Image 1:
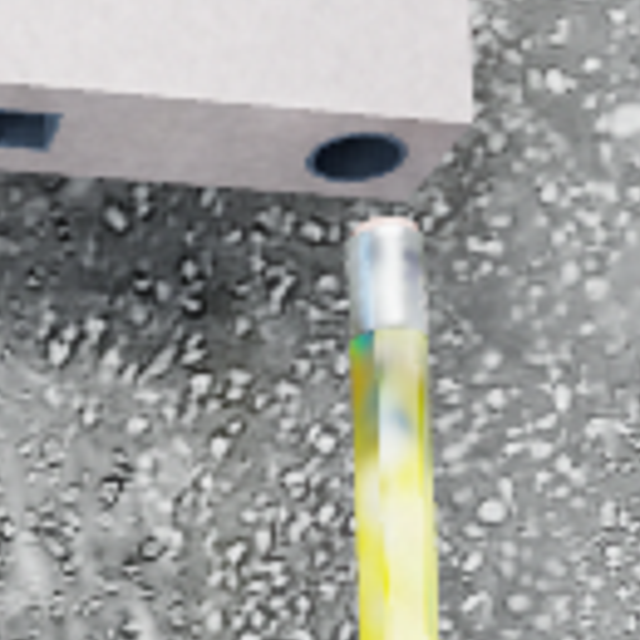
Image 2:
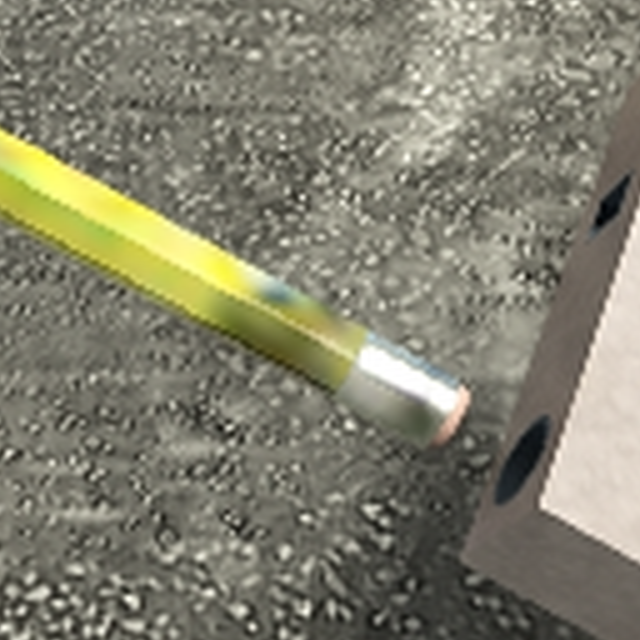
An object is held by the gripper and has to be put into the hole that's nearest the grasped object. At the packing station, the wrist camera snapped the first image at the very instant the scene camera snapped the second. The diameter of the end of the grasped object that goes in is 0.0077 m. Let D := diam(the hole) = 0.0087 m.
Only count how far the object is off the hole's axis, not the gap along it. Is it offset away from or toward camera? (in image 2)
Toward
